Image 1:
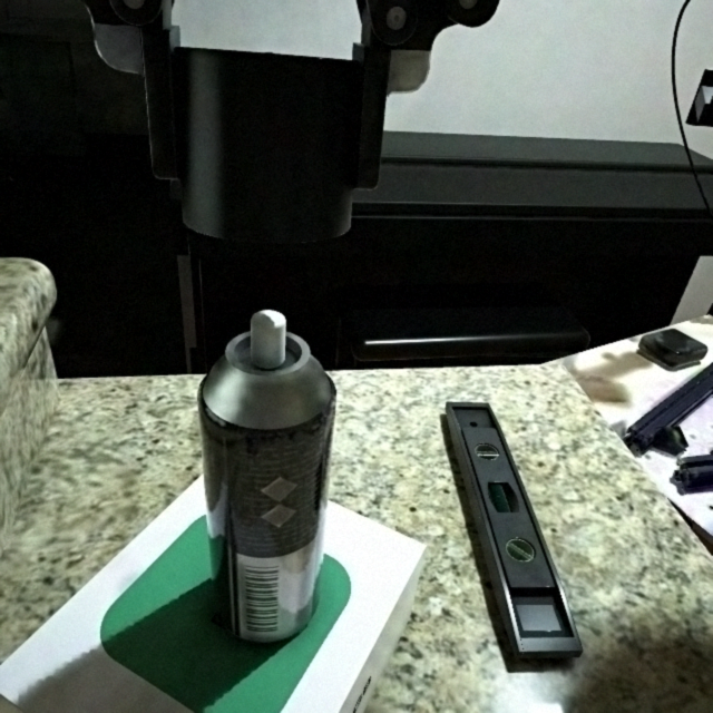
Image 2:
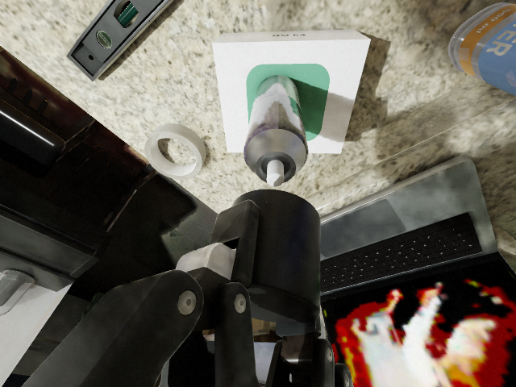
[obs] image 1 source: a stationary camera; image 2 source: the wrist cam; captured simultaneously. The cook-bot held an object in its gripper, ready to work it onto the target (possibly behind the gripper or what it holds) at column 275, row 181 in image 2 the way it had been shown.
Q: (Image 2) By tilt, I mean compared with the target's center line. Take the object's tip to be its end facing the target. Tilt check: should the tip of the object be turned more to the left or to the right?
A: left

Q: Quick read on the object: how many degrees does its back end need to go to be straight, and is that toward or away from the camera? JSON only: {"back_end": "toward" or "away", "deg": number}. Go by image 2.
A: {"back_end": "toward", "deg": 5}

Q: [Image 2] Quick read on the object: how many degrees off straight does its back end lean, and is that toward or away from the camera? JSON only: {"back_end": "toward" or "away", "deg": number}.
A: {"back_end": "away", "deg": 5}
